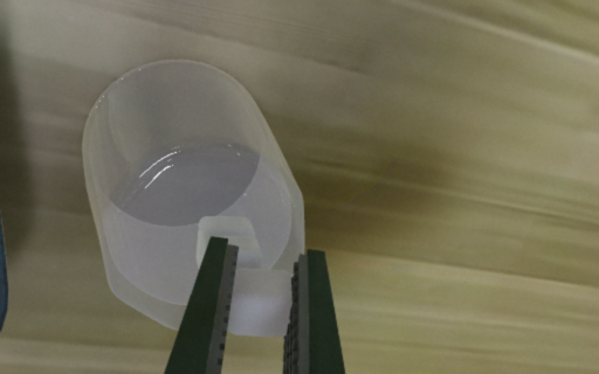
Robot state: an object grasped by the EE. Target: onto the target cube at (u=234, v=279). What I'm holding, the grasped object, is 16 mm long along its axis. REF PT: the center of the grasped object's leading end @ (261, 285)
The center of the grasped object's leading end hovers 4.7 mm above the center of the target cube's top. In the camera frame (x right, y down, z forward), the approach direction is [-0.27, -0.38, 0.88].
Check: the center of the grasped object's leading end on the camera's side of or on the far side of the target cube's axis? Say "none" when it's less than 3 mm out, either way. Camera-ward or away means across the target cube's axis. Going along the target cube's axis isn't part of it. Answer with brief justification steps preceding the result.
Leading end at (261, 285), target cube at (234, 279)
Gap along the axis ≈ 4.7 mm
Pushed straight on, it lands at (257, 277)
Its miss has a component of 6.2 px away from the camera
Scale that way ≈ 3.02 px/mm
Offset = 6.2 / 3.02 = 2.1 mm
Answer: none
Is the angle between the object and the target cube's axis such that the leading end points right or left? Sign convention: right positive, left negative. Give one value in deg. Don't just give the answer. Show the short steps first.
Leading end at (261, 285)
10 mm back along its center line: (260, 305)
If it were straight, that would be at (269, 305)
The difference has a component of 9.2 px left
At about 3.86 px/mm, that's 9.2 / 3.86 = 2.4 mm
Its tail end leans asin(2.4 / 10) = 14° that way, so its leading end points right
Answer: 14
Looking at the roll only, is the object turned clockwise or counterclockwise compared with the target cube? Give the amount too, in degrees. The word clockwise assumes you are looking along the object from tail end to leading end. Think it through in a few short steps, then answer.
Across its leading end, its midline runs from (232, 284) to (289, 286)
Matched to the target cube, that would run from (233, 281) to (289, 289)
So it's rolled about 5° counterclockwise
Answer: 5 degrees counterclockwise
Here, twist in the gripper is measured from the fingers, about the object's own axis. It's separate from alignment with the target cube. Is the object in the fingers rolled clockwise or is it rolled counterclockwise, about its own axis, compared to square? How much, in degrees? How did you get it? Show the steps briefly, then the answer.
Across its leading end, its midline runs from (232, 284) to (289, 286)
Square in the fingers, that would run from (233, 281) to (289, 289)
So it's rolled about 5° counterclockwise
Answer: 5 degrees counterclockwise
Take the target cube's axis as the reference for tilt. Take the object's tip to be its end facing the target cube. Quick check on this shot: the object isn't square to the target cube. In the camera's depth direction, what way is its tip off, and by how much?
Away from the camera, 5°
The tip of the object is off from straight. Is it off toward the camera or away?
away
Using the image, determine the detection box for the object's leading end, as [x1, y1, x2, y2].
[232, 264, 291, 305]
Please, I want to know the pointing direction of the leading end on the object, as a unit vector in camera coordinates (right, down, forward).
[-0.02, -0.38, 0.92]
